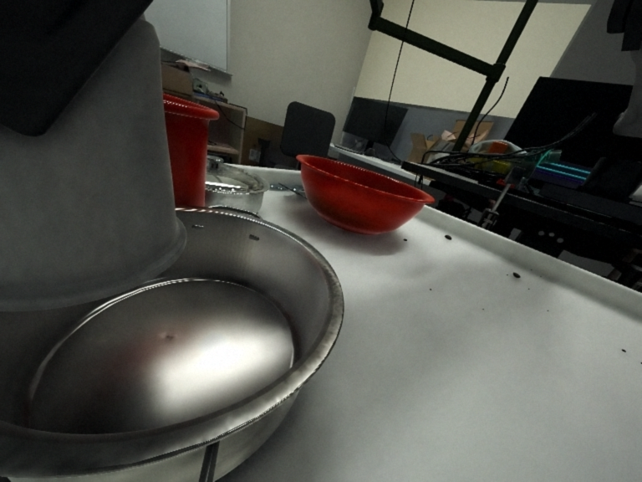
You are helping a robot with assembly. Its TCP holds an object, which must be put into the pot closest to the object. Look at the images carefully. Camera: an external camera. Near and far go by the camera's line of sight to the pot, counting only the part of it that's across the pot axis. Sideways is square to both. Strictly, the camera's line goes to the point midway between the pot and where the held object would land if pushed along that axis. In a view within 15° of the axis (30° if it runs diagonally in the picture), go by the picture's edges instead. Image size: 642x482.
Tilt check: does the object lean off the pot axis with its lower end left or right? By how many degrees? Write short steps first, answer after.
Lower end at (86, 243)
20 mm back along its center line: (63, 169)
If it were straight, that would be at (71, 167)
The difference has a component of 6.8 px left
At about 6.59 px/mm, that's 6.8 / 6.59 = 1.0 mm
Its upper end leans asin(1.0 / 20) = 3° that way, so its lower end points right
So: 3° right
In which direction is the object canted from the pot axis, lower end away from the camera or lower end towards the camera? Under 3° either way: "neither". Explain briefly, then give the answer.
Lower end at (86, 243)
20 mm back along its center line: (63, 169)
If it were straight, that would be at (71, 167)
The difference has a component of 2.5 px towards the camera
At about 1.53 px/mm, that's 2.5 / 1.53 = 1.6 mm
Its upper end leans asin(1.6 / 20) = 5° that way, so its lower end points away from the camera
So: away
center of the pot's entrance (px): (197, 264)
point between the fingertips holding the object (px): (7, 80)
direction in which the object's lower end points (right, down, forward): [-0.27, 0.82, 0.50]
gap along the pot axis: 4.9 mm
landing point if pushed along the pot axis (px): (89, 258)
